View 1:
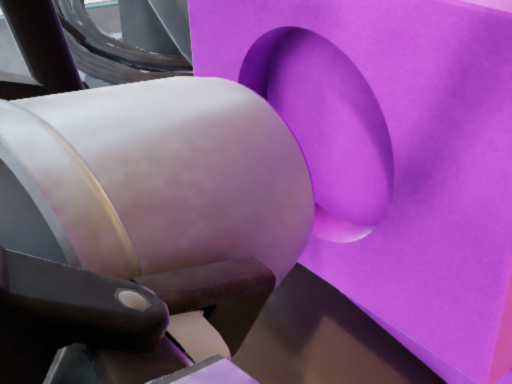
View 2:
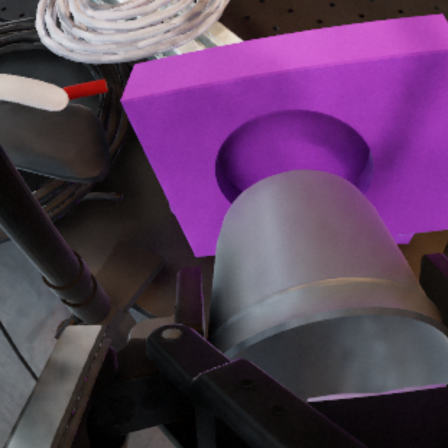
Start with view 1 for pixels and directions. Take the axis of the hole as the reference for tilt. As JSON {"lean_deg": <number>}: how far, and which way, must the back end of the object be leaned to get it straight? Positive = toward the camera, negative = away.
{"lean_deg": -10}
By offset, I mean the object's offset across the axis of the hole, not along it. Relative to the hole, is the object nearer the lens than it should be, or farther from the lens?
Farther
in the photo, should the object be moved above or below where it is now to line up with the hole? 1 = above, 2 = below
1
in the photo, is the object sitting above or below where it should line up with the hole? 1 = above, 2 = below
2
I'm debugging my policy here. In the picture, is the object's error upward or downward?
Downward
